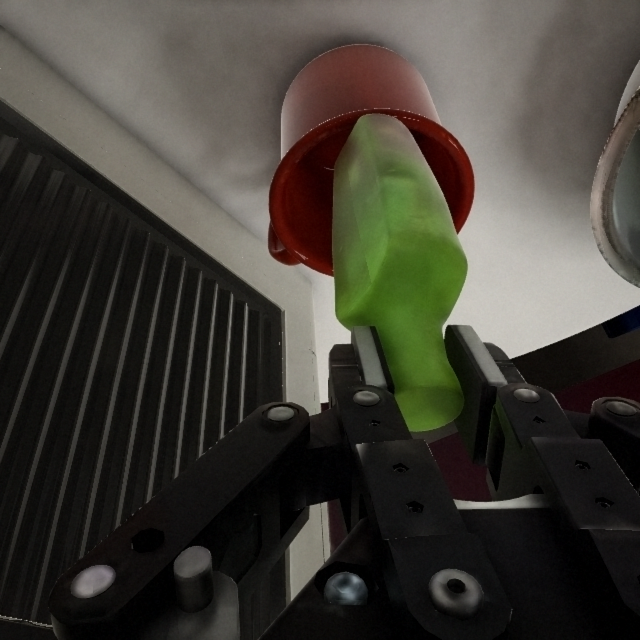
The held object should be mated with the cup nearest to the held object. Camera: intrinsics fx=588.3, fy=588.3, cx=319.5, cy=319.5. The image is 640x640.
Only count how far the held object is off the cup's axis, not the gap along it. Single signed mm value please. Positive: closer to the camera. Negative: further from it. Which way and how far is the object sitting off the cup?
35
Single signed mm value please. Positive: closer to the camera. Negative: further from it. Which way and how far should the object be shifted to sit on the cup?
-35
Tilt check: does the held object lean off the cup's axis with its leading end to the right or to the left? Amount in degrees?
0°
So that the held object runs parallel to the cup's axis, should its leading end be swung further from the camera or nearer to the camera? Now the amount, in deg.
1° nearer
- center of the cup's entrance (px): (371, 208)
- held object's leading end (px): (371, 151)
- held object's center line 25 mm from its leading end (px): (379, 188)
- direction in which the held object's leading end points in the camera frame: [-0.05, -0.73, 0.68]
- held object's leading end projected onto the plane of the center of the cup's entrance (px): (369, 138)
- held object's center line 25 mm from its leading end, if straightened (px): (379, 189)
